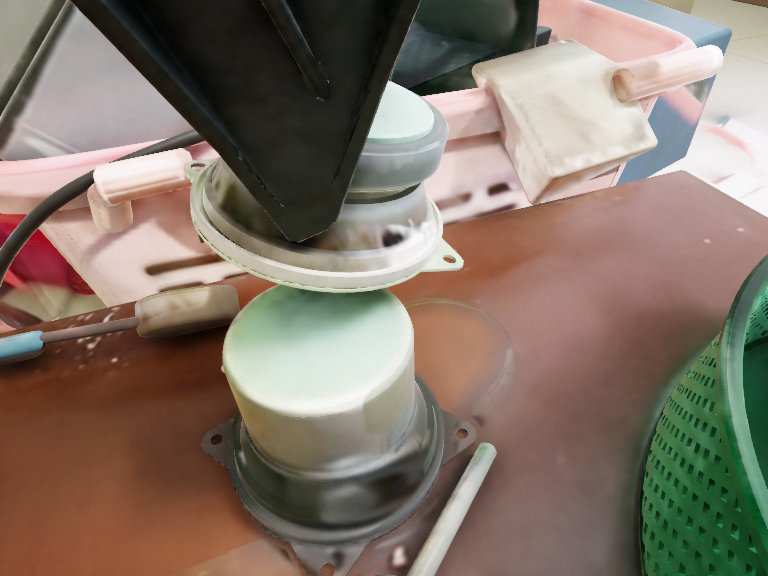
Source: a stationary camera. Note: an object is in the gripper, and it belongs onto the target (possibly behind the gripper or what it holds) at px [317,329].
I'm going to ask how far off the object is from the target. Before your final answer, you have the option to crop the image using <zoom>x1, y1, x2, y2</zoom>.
<zoom>60, 90, 510, 540</zoom>
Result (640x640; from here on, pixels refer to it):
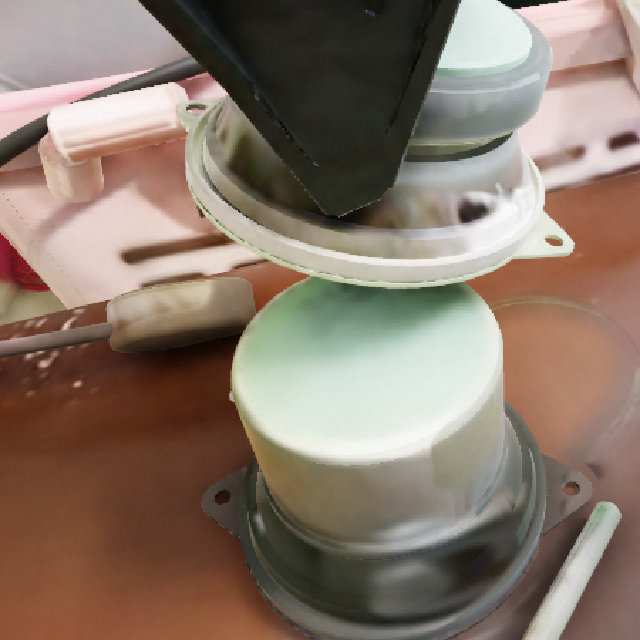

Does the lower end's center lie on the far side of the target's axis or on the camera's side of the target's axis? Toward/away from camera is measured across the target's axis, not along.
far side

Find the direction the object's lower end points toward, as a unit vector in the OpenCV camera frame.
[-0.20, 0.76, 0.61]

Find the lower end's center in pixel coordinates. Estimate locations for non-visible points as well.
[371, 176]

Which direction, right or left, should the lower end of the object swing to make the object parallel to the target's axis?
right

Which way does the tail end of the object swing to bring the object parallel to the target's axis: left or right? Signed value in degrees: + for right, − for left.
-15

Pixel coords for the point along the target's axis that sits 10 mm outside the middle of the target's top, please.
[359, 304]

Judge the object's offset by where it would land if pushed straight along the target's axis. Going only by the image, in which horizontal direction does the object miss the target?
Rightward

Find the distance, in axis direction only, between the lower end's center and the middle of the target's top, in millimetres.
20.7 mm

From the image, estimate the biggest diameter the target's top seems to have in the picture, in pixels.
272 px

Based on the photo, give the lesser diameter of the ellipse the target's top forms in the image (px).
189 px

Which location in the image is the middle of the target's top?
[366, 340]

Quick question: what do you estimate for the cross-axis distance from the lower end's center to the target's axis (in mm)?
29.9 mm
